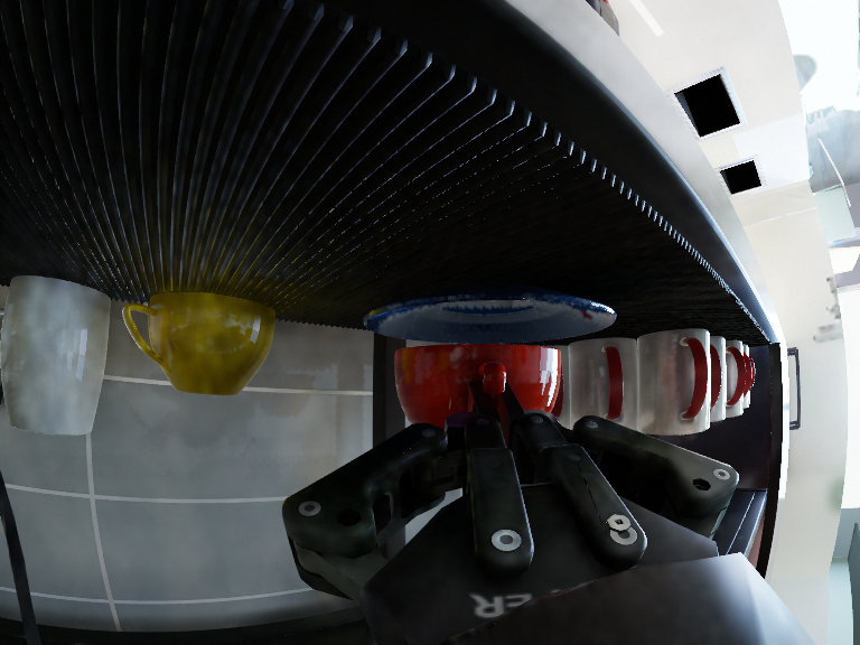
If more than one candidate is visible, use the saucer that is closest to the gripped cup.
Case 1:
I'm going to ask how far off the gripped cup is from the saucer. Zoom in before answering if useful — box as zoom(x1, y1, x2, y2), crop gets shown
zoom(290, 70, 780, 560)
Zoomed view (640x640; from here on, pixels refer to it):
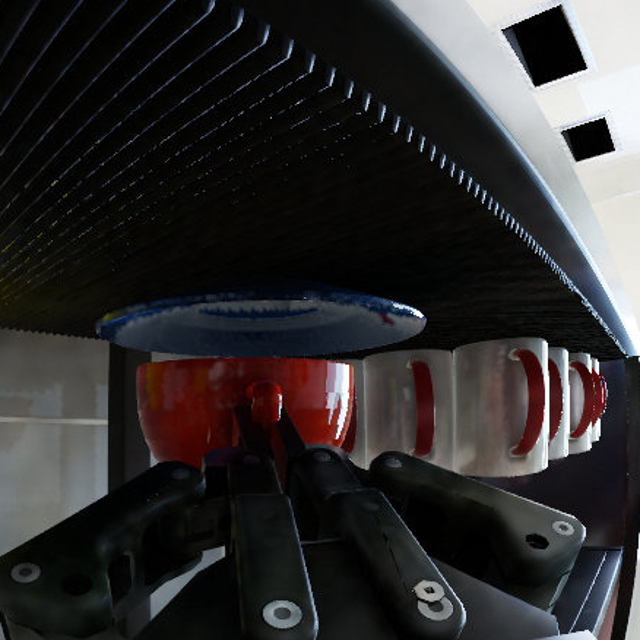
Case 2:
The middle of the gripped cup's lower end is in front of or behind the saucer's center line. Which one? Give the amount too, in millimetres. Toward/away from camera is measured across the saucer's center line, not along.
Can't tell exactly from this view: somewhere between 6.0 mm in front and 12.0 mm behind. I'd look again from closer, or from another side.
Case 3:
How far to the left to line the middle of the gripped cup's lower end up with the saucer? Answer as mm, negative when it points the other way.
-5.5
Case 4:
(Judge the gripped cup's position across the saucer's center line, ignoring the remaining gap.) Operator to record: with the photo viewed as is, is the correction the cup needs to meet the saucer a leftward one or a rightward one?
Rightward
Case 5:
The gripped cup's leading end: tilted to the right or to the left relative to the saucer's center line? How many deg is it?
right, 1.1°
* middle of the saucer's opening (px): (256, 335)
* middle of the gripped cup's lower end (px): (245, 368)
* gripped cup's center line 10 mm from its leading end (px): (245, 391)
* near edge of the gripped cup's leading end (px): (243, 355)
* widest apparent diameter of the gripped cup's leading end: 216 px
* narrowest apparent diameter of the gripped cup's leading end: 21 px
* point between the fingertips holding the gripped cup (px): (256, 430)
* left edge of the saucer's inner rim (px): (108, 338)
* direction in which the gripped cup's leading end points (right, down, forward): [0.01, -0.99, 0.17]
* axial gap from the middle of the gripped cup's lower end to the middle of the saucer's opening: 14.5 mm
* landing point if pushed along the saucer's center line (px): (244, 335)
